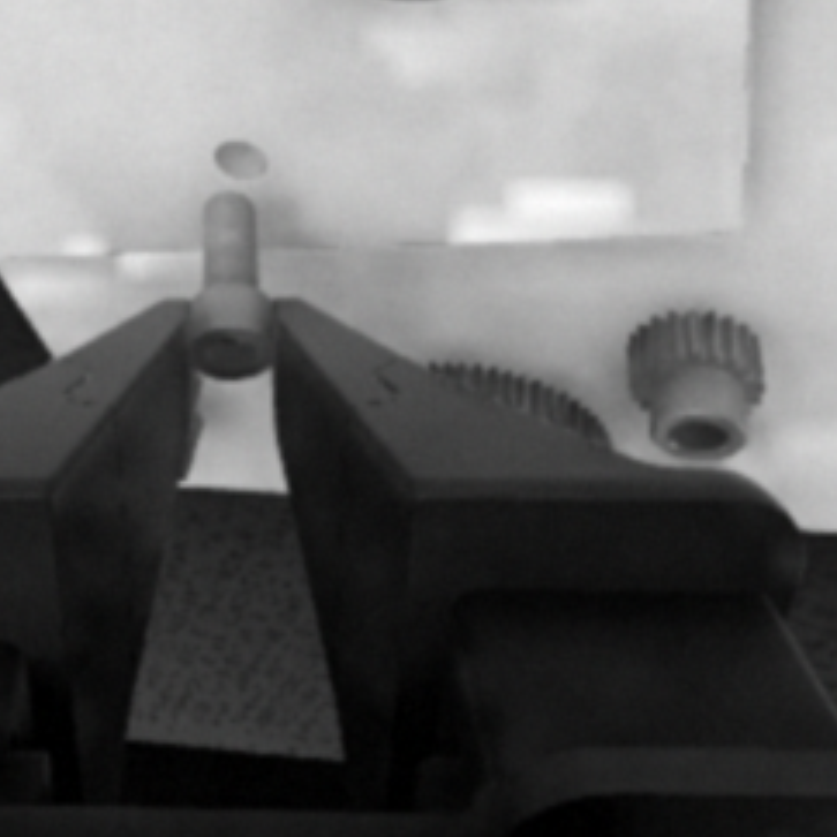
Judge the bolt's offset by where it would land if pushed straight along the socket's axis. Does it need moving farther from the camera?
Yes.

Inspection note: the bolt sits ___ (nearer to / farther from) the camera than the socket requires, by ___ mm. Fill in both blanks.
Nearer to, 2.2 mm

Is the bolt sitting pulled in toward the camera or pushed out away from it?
Pulled in toward the camera, 2.2 mm.

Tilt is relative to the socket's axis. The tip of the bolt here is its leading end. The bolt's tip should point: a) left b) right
b

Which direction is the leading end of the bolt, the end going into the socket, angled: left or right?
left

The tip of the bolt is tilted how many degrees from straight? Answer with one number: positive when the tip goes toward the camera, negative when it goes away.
-4°

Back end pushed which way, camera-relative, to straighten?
Away from the camera.

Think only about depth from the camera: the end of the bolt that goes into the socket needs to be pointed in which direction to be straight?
Toward the camera
